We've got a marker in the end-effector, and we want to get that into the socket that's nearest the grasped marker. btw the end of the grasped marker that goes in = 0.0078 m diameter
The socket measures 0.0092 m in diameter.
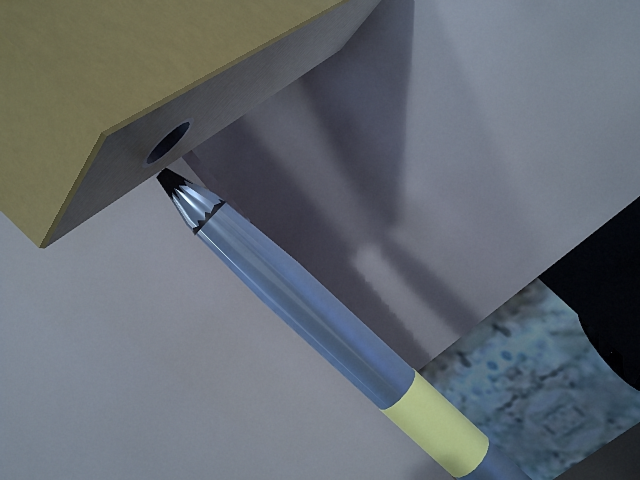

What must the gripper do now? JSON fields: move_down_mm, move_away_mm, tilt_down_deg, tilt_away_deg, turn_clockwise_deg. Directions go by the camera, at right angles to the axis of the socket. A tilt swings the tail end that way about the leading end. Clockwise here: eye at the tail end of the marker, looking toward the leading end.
{"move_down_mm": -4.1, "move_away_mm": 2.2, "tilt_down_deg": 2, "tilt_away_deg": -4, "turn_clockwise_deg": 0}
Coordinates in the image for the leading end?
[161, 172]
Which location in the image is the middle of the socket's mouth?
[168, 143]
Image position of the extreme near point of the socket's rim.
[164, 137]
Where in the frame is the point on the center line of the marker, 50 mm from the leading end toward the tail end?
[390, 383]
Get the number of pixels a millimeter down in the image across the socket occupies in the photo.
6.3
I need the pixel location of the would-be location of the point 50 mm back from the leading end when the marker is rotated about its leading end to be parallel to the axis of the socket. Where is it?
[386, 397]
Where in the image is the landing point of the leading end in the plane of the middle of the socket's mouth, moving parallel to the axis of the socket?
[147, 158]
